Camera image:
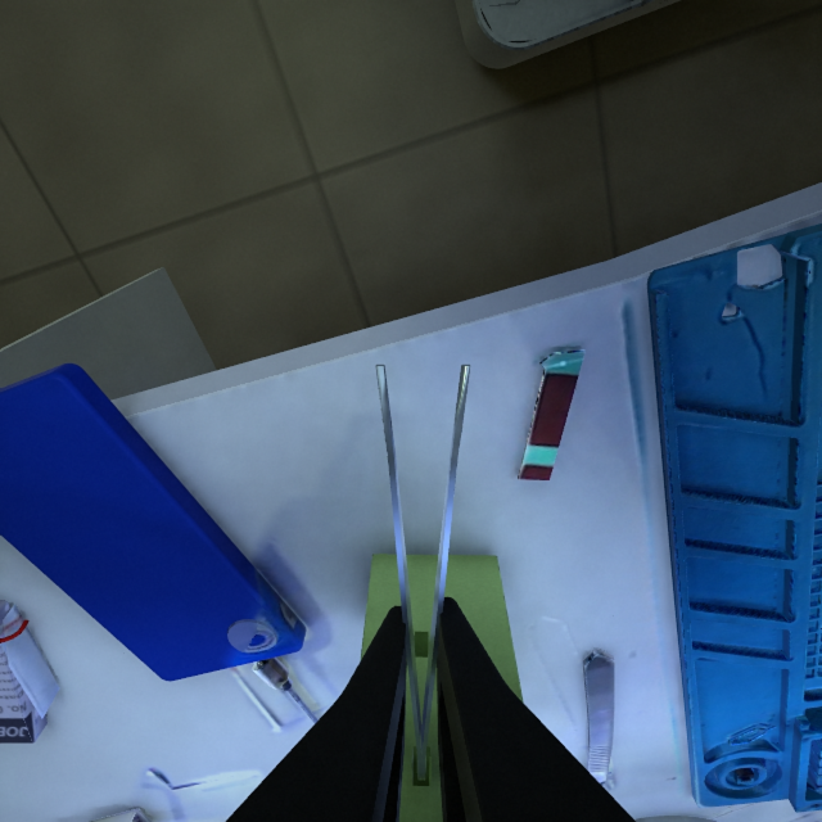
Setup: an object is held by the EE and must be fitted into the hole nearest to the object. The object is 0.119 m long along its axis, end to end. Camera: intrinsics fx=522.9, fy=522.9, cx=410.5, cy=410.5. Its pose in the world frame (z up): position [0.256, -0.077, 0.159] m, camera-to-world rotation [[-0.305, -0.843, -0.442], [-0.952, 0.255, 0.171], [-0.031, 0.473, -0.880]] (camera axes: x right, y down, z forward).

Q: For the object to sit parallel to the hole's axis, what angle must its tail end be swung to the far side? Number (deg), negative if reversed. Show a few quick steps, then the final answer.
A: Leading end at [421, 770]
50 mm back along its center line: [421, 659]
If it were straight, that would be at [423, 643]
The difference has a component of 15.1 px to the near side
At about 4.06 px/mm, that's 15.1 / 4.06 = 3.7 mm
Its tail end leans asin(3.7 / 50) = 4° that way, so its leading end points to the far side
Final answer: 4
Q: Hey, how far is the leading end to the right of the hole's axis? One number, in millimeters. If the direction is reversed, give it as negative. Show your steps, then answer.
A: Leading end at [421, 770], hole at [421, 765]
Gap along the axis ≈ 0.9 mm
Pushed straight in, it lands at [421, 772]
Its miss has a component of 0.0 px left
Scale that way ≈ 3.75 px/mm
Offset = 0.0 / 3.75 = 0.0 mm
Final answer: 0.0
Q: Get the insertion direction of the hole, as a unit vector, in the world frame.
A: [-0.95, 0.30, 0.00]
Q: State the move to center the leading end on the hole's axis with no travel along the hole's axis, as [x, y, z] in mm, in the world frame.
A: [0.0, 0.0, -1.6]
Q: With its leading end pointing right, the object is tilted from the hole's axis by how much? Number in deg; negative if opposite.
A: 0
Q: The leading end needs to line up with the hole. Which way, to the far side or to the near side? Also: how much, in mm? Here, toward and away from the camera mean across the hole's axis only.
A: 1.6 mm to the far side
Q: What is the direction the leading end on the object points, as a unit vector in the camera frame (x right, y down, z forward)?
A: [0.01, 0.84, 0.54]
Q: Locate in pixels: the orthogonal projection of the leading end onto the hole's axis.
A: [421, 763]
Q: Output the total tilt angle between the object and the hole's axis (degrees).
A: 4
